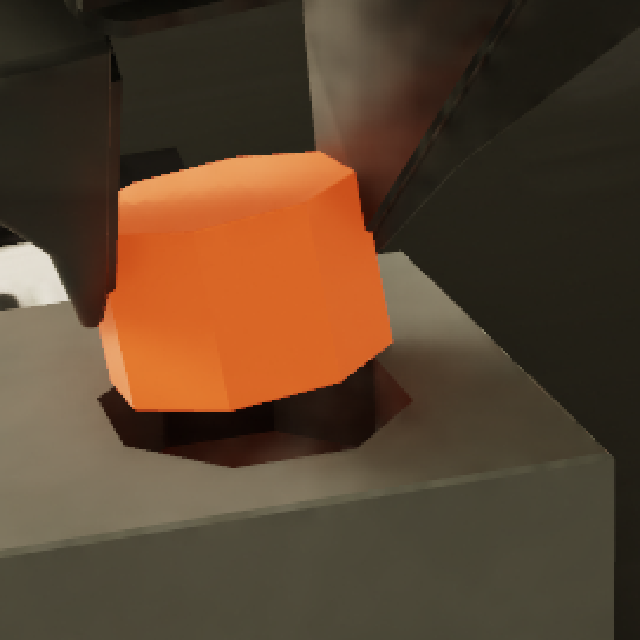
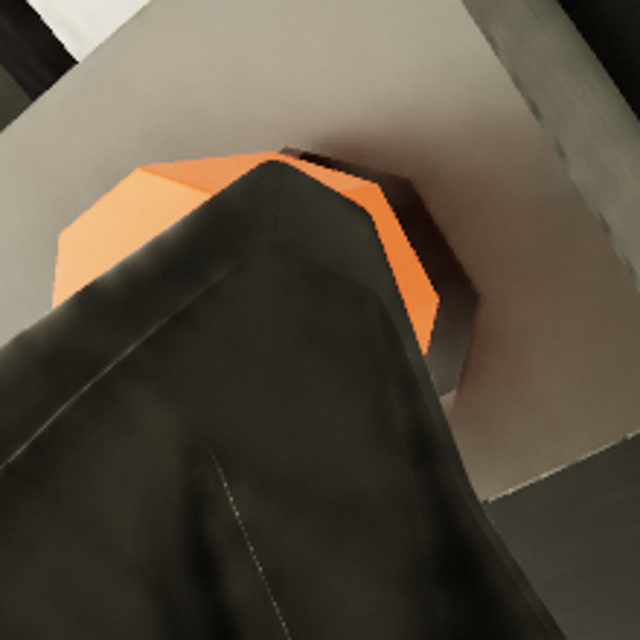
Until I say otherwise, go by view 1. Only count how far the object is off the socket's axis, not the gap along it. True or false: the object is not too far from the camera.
False

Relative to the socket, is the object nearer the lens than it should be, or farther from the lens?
Farther

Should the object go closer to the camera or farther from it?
Closer

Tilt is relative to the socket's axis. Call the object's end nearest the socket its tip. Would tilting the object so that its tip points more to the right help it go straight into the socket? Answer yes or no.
no

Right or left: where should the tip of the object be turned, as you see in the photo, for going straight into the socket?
left

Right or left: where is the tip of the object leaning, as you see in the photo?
right

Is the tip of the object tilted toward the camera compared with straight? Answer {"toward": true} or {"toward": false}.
{"toward": true}
